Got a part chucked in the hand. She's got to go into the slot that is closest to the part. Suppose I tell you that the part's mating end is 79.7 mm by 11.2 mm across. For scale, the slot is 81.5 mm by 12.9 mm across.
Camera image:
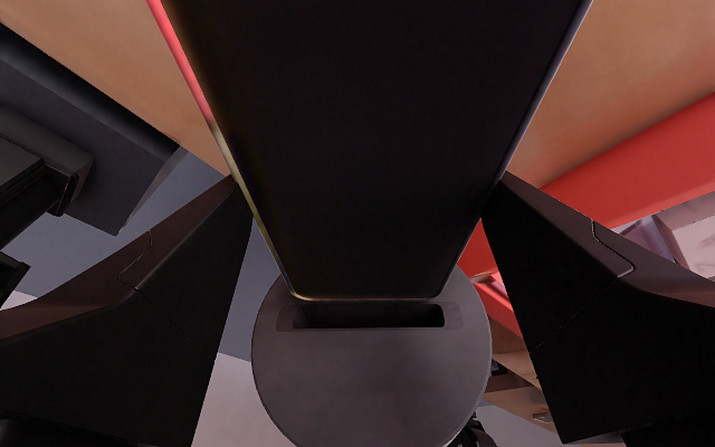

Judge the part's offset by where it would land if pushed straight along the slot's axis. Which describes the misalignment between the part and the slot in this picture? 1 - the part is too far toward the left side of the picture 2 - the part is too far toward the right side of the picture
2
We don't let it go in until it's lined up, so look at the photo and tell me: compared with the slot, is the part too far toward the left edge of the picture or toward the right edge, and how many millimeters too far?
Toward the right edge, 2 mm
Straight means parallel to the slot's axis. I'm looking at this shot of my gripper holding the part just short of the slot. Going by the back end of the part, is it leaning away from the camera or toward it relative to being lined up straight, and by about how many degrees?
Toward the camera, 7°
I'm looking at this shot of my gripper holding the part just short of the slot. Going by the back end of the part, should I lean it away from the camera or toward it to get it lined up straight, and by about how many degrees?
Away from the camera, 7°
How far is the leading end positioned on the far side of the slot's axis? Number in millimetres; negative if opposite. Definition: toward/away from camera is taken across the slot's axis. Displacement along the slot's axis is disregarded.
11
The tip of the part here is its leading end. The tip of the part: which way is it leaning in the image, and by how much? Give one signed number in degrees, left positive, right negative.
4°
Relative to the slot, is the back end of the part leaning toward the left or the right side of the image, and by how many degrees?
Toward the right side, 4 degrees
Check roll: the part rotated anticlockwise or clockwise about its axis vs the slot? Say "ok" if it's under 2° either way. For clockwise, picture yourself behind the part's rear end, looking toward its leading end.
ok
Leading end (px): (366, 293)
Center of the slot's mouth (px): (366, 316)
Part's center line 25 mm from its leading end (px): (366, 271)
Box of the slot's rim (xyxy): [291, 303, 445, 328]
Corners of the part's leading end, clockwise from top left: (307, 284), (424, 284), (427, 301), (305, 302)
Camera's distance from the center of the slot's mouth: 16.0 cm
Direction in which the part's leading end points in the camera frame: [0.02, 0.61, 0.79]
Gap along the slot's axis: 4 mm
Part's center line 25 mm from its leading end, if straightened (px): (361, 266)
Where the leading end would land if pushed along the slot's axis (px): (366, 297)
